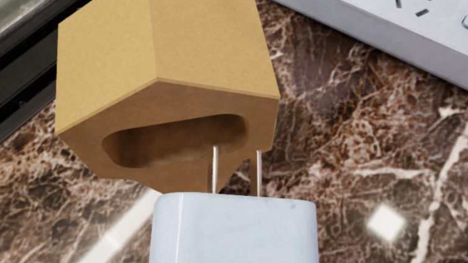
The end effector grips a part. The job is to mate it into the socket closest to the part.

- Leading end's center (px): (234, 149)
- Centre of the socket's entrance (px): (179, 143)
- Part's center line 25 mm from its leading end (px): (233, 238)
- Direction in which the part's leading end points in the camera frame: [0.02, -0.94, 0.35]
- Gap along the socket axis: 7.1 mm
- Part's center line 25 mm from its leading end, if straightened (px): (251, 235)
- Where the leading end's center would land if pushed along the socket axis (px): (230, 127)
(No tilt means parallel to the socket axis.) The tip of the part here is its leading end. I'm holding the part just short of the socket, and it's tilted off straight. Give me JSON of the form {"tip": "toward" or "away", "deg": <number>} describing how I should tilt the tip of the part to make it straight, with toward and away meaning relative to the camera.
{"tip": "away", "deg": 7}
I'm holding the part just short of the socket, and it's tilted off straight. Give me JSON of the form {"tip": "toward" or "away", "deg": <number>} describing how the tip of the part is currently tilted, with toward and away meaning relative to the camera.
{"tip": "toward", "deg": 7}
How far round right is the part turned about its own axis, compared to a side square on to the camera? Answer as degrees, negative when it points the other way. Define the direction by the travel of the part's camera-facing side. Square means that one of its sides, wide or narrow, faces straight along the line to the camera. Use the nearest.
16
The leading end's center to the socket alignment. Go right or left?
Left
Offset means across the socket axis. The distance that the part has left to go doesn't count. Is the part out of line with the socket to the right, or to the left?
right
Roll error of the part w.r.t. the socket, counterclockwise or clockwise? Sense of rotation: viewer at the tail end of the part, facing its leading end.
Clockwise
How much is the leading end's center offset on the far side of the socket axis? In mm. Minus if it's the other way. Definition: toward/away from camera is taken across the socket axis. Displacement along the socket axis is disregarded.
-5.3
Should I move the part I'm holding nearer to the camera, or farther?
I should move it farther.
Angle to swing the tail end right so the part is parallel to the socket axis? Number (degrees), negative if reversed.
11
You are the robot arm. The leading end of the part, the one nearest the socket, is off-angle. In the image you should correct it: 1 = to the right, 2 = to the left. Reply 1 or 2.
2
